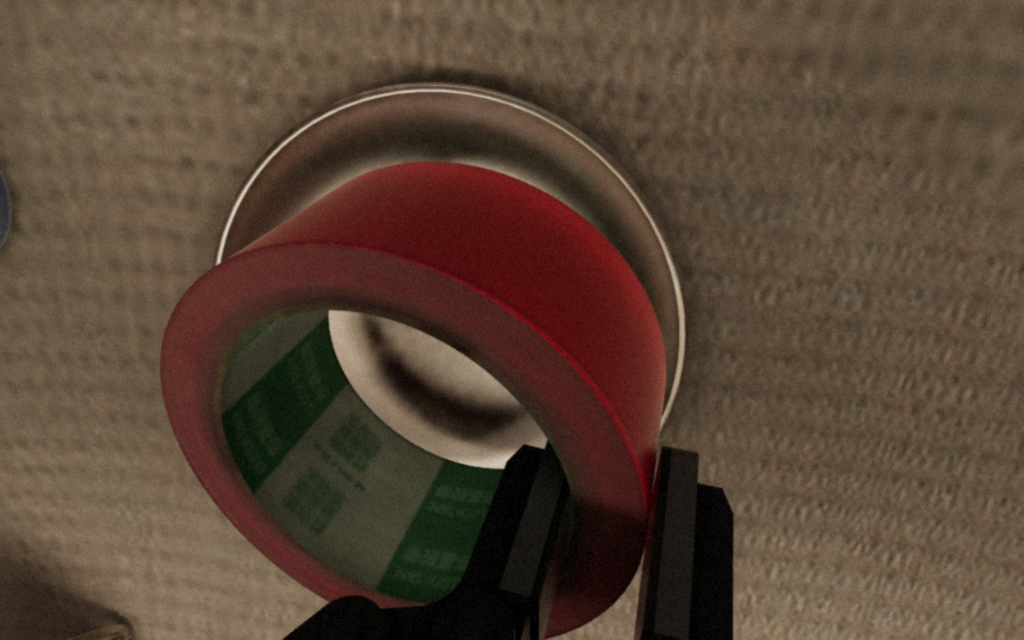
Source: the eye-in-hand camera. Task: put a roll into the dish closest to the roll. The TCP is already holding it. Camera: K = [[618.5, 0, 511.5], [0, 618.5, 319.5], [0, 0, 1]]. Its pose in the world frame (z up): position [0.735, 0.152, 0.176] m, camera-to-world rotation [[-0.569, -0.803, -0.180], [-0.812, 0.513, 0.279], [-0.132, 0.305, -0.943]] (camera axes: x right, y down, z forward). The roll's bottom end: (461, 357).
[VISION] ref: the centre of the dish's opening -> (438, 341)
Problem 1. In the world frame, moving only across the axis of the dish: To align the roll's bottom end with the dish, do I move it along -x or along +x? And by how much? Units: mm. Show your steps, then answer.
Move right ≈ -10.8 mm, along [-0.57, -0.82, 0.00]
Move toward the bottom of the picture ≈ 3.1 mm, along [-0.82, 0.57, 0.00]
x: -10.8 × -0.57 + 3.1 × -0.82 = 3.6 mm
So: 3.6 mm +x
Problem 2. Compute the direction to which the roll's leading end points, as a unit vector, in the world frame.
[0.10, -0.26, -0.96]
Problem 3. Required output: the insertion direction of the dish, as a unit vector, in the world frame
[0.00, 0.00, -1.00]
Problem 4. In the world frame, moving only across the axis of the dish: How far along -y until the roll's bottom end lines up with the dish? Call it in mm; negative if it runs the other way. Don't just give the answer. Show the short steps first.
Move right ≈ -10.8 mm, along [-0.57, -0.82, 0.00]
Move toward the bottom of the picture ≈ 3.1 mm, along [-0.82, 0.57, 0.00]
y: -10.8 × -0.82 + 3.1 × 0.57 = 10.6 mm
So: -10.6
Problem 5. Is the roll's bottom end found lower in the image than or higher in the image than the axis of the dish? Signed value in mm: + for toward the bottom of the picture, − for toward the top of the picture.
-3.1
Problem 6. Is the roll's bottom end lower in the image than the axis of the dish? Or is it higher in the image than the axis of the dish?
higher
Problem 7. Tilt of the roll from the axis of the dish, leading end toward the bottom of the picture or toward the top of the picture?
up
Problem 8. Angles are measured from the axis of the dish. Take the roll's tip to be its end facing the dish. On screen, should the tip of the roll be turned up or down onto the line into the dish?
down
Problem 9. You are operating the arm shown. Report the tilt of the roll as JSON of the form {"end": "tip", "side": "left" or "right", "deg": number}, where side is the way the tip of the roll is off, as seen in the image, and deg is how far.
{"end": "tip", "side": "right", "deg": 9}
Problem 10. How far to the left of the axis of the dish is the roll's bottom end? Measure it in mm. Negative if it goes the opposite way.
-10.8
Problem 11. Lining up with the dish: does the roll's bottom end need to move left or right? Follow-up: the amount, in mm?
10.8 mm left
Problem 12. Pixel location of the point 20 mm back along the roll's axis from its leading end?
(430, 406)
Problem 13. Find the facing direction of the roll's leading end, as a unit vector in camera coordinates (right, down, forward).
[0.28, -0.50, 0.82]
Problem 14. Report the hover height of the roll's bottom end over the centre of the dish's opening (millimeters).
18.9
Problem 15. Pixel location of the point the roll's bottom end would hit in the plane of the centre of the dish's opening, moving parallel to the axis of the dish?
(474, 333)
